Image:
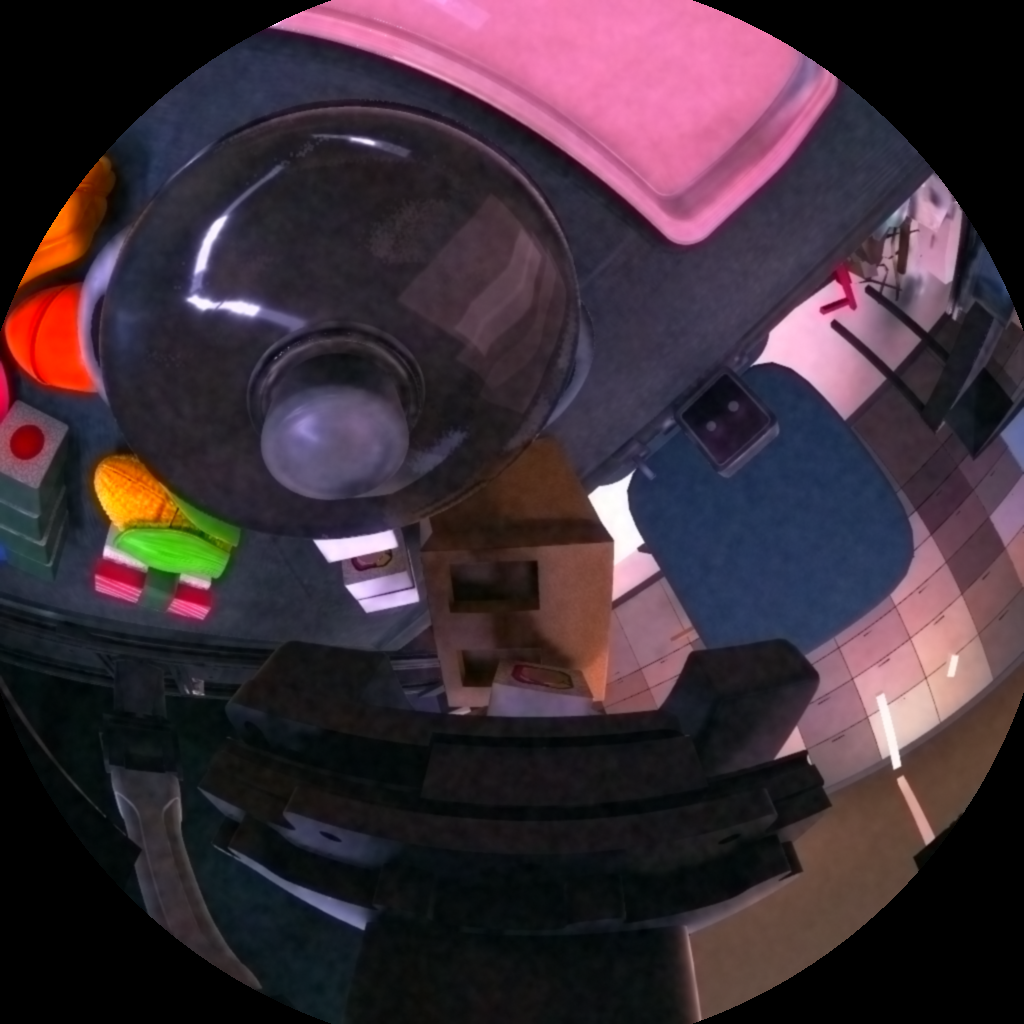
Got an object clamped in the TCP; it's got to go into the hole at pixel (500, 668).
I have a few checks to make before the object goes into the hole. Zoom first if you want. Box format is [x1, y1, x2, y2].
[400, 560, 670, 830]
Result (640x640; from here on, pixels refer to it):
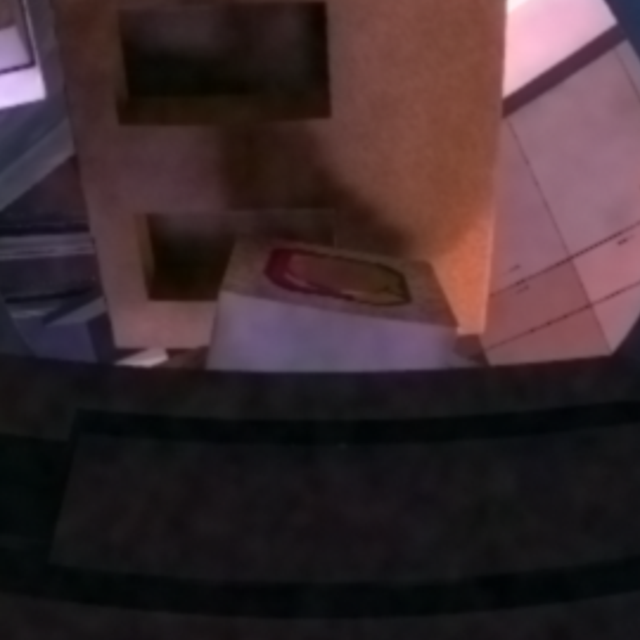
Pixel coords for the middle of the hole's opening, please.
(237, 257)
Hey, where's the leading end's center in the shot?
(324, 299)
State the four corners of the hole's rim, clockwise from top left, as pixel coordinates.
(132, 211), (334, 206), (337, 297), (148, 301)
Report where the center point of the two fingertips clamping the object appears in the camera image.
(310, 366)
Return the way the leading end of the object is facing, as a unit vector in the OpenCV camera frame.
[0.05, 0.14, 0.99]
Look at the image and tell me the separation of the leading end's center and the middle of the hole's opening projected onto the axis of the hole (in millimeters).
8.7 mm
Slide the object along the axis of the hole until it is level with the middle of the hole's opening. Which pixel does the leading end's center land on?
(323, 270)
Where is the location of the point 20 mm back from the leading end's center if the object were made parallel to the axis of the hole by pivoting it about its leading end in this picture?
(328, 372)
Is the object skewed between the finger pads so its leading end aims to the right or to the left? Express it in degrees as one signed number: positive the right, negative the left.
0
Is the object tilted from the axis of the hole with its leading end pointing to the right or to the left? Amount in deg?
Right, 2 degrees
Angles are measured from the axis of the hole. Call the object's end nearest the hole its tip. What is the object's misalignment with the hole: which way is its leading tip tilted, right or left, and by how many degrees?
Right, 2 degrees
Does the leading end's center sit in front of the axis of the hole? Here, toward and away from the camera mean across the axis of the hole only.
No
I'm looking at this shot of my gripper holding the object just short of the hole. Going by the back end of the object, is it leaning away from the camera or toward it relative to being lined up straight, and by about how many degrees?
Toward the camera, 23°
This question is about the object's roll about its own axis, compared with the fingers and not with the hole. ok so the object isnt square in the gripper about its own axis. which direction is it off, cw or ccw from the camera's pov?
cw
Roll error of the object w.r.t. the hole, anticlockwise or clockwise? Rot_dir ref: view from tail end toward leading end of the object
Clockwise
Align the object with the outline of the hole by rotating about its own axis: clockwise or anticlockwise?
Anticlockwise
